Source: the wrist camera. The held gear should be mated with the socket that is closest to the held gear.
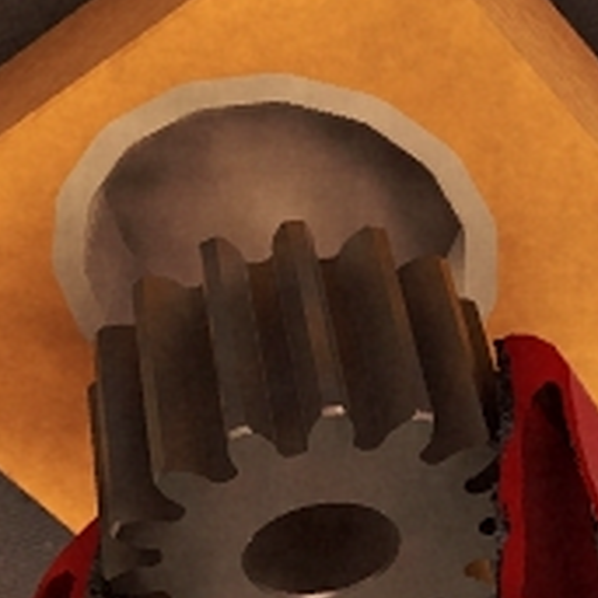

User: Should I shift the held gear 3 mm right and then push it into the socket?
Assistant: Not yet. That move goes the wrong way. Tilt the held gear's back end 13.3° left and 6.5° closer to the camera, pivoting on its leading end. Move the held gear 3 mm left. Then push it straight in.
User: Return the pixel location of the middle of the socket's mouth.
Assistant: x=274, y=265
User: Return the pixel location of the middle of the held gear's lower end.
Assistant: x=285, y=360
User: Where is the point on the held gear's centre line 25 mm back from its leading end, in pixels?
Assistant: x=321, y=550
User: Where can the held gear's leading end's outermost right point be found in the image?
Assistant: x=477, y=352
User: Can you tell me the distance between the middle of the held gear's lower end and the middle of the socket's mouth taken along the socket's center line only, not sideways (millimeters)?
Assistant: 17 mm
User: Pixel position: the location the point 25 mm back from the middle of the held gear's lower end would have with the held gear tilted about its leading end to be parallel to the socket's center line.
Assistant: x=264, y=529
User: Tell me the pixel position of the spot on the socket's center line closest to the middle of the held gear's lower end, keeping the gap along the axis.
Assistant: x=261, y=360
